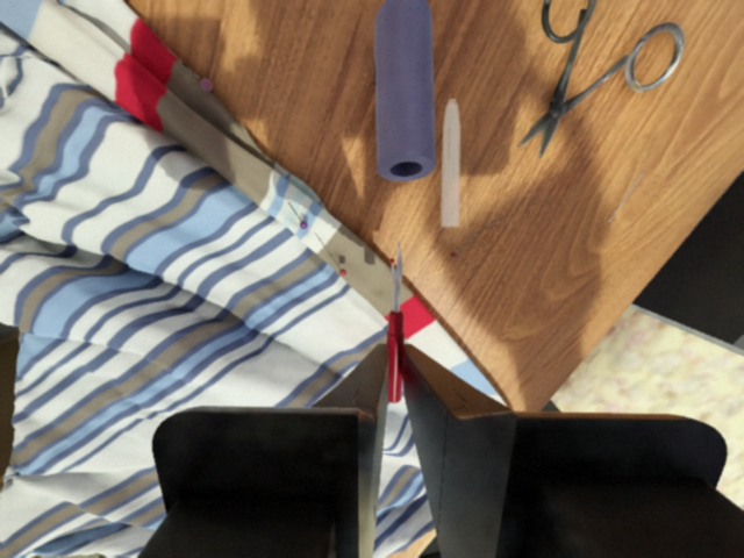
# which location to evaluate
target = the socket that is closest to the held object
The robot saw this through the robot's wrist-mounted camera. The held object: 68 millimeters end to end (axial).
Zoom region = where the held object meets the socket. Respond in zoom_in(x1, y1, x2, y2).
zoom_in(320, 130, 530, 340)
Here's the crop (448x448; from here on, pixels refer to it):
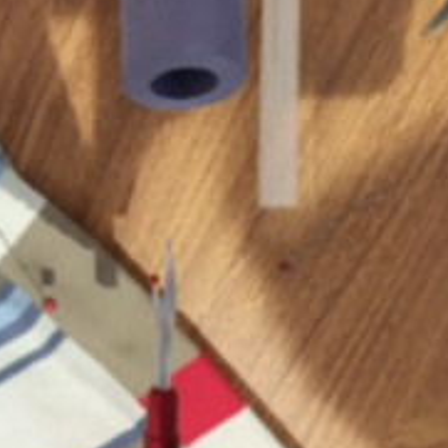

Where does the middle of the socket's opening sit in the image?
(183, 84)

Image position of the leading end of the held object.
(168, 236)

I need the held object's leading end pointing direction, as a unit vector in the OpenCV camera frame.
[0.01, -0.97, -0.23]

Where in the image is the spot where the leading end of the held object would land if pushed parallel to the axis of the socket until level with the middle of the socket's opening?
(165, 90)

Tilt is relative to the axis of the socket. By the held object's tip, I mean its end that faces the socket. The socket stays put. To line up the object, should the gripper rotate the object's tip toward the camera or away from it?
Rotate the tip 14° away from the camera.

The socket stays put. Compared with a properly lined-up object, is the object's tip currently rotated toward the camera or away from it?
The tip is rotated 14° toward the camera.

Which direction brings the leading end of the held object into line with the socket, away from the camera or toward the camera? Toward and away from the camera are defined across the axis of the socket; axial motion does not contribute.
Toward

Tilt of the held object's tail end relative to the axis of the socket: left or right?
Left

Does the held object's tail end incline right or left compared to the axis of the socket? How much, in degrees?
Left, 3 deg

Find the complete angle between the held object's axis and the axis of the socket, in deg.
15 deg
